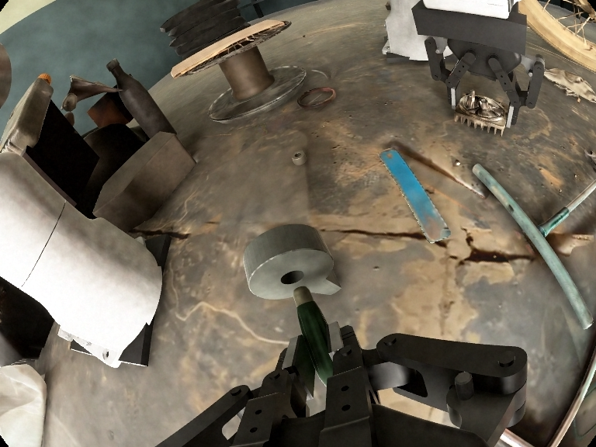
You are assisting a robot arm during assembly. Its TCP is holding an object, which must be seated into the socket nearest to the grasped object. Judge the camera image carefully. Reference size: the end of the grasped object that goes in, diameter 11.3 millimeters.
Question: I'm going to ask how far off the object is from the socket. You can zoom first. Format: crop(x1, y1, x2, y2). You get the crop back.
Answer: crop(250, 260, 350, 360)
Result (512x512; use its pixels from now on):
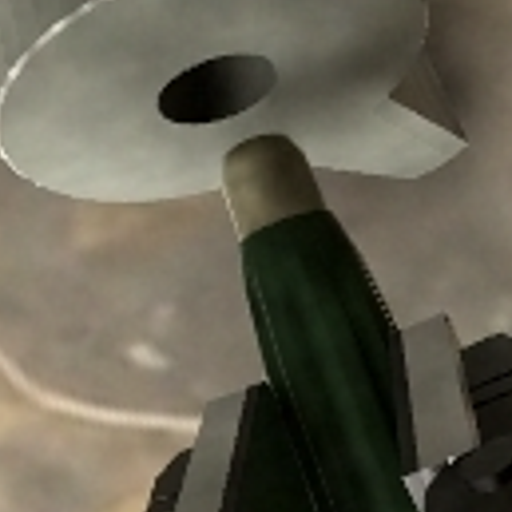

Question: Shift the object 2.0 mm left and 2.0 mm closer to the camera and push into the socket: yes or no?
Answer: No. Swing the object's tail end 7.3 degrees closer to the camera, pivoting on its leading end. Then make that move, and guide it straight in.

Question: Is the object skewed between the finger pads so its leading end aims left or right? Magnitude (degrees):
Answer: 0.9 degrees left

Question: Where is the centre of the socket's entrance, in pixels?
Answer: (217, 90)

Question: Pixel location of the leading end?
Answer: (253, 141)

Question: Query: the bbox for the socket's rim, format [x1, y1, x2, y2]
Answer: [157, 53, 277, 124]

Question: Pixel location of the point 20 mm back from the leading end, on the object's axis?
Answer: (307, 287)

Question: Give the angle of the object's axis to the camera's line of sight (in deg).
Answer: 70.6

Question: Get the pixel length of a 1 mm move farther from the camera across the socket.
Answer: 3.9

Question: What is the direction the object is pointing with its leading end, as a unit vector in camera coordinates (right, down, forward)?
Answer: [-0.32, -0.77, 0.55]

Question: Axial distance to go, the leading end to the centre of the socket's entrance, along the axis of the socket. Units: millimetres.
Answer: 7.6 mm

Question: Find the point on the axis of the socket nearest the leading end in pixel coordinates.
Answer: (235, 140)

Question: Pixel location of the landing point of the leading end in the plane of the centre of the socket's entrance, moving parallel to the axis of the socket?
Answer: (235, 92)

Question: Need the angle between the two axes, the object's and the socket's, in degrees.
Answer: 7.3
